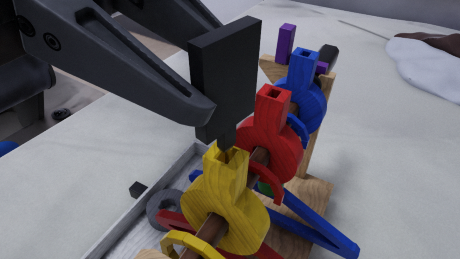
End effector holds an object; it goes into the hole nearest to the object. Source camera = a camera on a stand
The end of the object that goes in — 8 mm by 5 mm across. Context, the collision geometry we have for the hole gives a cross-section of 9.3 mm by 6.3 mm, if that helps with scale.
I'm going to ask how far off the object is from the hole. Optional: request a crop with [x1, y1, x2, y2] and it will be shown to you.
[160, 80, 260, 180]
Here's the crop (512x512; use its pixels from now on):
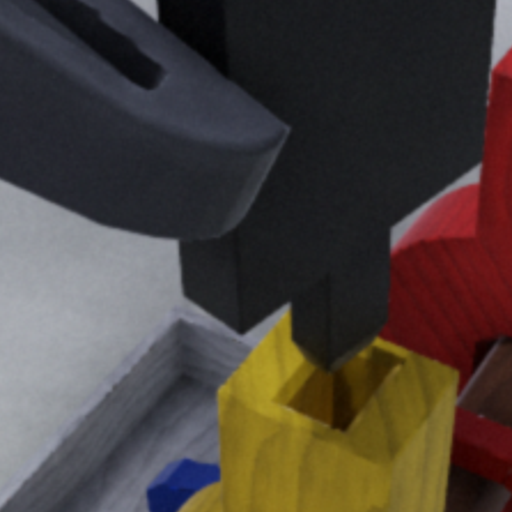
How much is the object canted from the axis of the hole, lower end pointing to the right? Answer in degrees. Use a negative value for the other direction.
1
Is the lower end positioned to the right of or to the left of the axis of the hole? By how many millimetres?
0.1 mm left
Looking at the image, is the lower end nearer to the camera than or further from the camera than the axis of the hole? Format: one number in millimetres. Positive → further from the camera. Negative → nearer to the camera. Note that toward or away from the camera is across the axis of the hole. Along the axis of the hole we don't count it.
0.5
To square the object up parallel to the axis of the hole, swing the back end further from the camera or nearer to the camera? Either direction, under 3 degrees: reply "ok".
ok
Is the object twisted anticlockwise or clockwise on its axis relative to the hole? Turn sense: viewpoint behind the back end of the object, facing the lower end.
clockwise
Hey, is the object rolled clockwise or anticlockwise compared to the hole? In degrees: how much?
14 degrees clockwise
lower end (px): (339, 351)
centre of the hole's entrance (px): (339, 380)
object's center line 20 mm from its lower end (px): (340, 179)
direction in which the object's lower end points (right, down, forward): [-0.01, 0.74, 0.67]
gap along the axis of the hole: 3.2 mm
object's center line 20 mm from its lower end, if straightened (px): (346, 177)
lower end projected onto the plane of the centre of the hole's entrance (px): (338, 376)
